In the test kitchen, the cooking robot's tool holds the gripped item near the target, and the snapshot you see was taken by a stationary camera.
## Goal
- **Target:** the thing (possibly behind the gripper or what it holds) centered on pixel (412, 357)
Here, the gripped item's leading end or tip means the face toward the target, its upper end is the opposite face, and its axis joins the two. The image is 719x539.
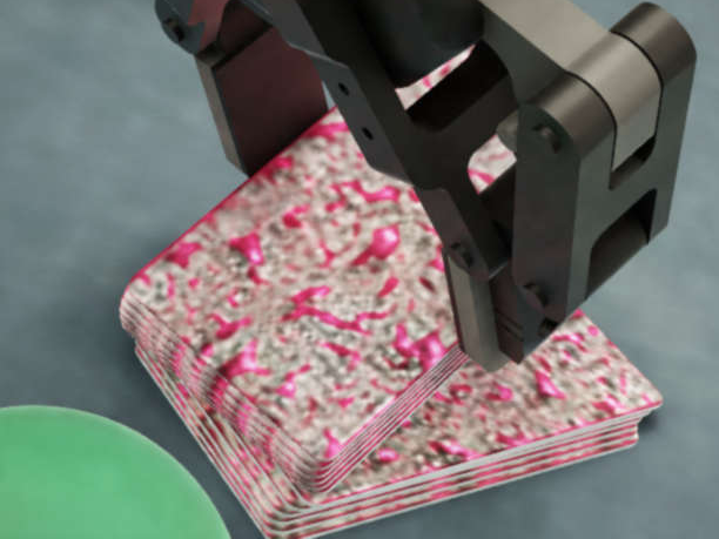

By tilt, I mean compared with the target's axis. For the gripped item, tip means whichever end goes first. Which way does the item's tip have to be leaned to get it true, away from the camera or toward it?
Toward

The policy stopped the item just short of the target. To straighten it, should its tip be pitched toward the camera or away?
Its tip should be pitched toward the camera.

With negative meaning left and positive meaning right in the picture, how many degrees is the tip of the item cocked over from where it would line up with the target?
16°

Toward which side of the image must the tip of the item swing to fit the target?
Left

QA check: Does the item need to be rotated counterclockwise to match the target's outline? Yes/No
No

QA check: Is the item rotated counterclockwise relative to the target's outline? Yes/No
Yes

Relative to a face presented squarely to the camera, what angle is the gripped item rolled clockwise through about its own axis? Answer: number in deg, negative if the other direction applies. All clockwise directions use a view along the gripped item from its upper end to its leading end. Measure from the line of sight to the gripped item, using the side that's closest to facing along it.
-32

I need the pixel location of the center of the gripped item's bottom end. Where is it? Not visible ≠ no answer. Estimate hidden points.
[377, 258]

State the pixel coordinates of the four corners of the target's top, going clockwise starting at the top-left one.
[145, 308], [508, 231], [672, 405], [296, 512]

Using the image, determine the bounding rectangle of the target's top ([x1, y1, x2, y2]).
[145, 231, 672, 512]

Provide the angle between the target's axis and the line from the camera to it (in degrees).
52

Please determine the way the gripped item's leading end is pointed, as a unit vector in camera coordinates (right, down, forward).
[0.15, 0.54, 0.83]

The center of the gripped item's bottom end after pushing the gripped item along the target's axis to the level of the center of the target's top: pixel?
[354, 343]

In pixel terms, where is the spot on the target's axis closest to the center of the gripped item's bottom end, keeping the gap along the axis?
[438, 273]
